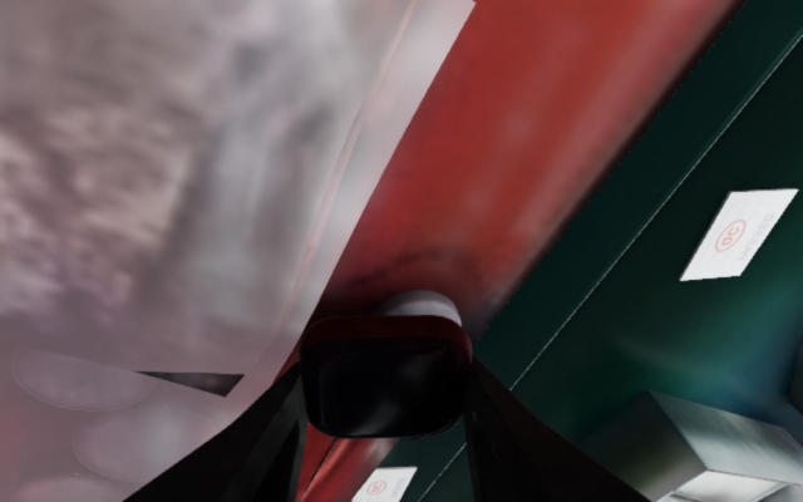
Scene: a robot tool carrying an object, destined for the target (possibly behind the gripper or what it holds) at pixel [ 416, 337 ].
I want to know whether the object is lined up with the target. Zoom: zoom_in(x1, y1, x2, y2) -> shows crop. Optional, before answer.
zoom_in(220, 190, 520, 490)
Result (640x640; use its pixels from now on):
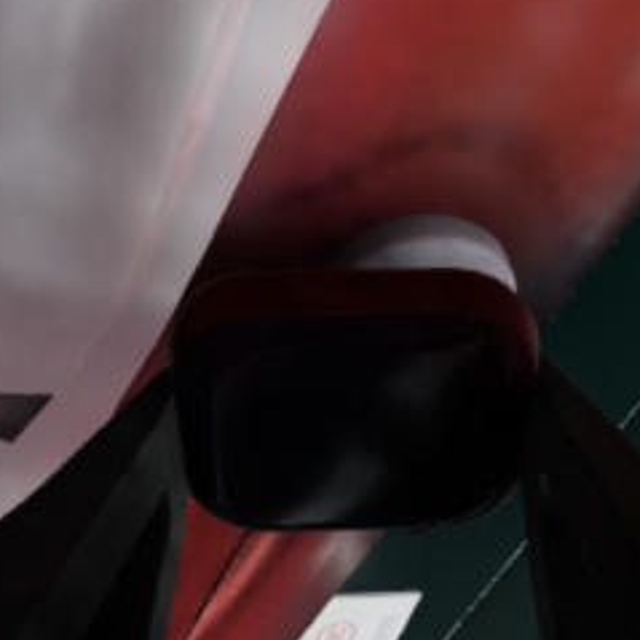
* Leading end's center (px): [354, 368]
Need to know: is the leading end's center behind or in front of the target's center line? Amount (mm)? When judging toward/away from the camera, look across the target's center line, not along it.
7 mm in front
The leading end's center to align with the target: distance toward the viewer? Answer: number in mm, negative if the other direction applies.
-7
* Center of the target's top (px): [419, 315]
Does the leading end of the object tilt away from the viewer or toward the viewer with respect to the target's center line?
Away
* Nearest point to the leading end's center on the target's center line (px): [438, 382]
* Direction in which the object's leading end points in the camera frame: [-0.04, -0.52, 0.86]
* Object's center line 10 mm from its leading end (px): [355, 430]
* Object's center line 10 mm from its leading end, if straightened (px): [366, 433]
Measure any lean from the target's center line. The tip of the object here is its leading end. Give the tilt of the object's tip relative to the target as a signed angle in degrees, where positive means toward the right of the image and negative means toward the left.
+7°
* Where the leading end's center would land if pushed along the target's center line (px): [342, 299]
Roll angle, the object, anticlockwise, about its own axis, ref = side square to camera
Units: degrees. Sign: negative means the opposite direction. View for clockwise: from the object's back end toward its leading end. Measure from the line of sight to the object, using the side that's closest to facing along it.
0
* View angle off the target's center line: 49 degrees
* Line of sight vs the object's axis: 46 degrees
